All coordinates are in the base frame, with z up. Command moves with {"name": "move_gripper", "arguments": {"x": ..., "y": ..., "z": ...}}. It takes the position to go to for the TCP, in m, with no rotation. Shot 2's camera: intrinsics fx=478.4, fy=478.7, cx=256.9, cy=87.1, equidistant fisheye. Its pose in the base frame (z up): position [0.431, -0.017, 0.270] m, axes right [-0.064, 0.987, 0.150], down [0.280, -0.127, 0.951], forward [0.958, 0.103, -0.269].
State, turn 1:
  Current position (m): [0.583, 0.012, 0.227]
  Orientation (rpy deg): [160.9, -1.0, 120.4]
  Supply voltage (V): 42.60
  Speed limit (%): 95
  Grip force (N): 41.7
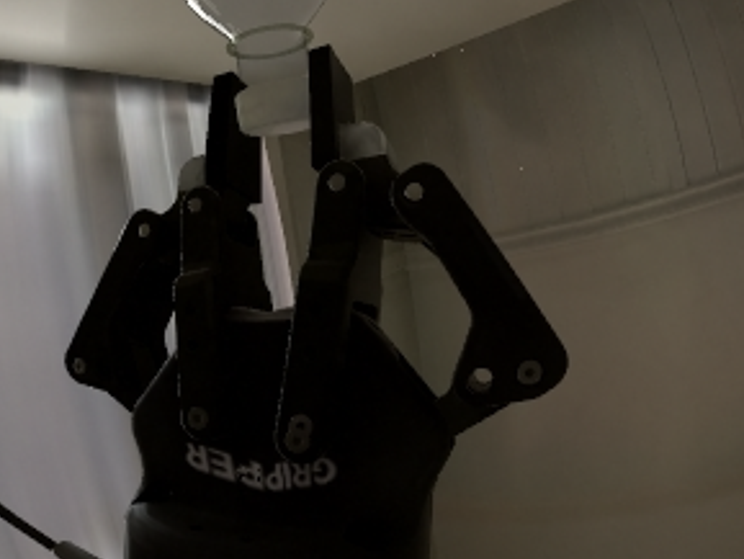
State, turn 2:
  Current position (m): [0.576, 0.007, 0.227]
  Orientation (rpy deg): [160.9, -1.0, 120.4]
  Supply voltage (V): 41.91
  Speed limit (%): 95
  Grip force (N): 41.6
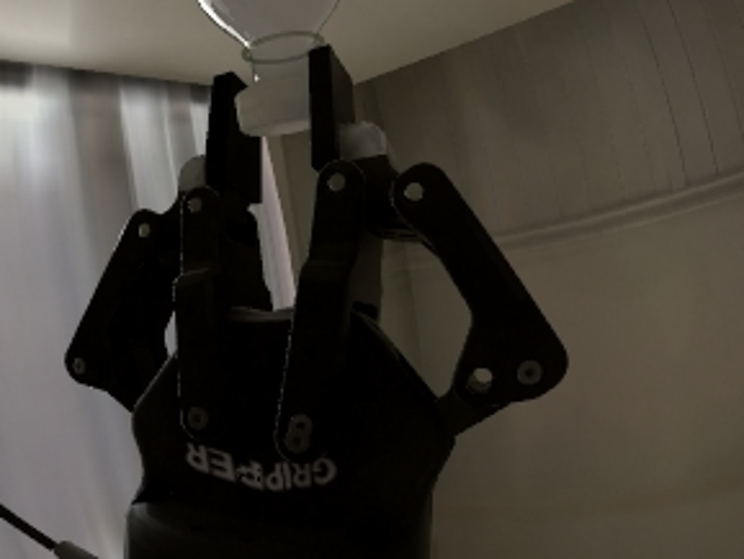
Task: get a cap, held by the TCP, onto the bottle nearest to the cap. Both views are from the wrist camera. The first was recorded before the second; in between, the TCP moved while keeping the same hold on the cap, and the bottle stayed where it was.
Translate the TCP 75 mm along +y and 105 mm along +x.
{"name": "move_gripper", "arguments": {"x": 0.681, "y": 0.082, "z": 0.227}}
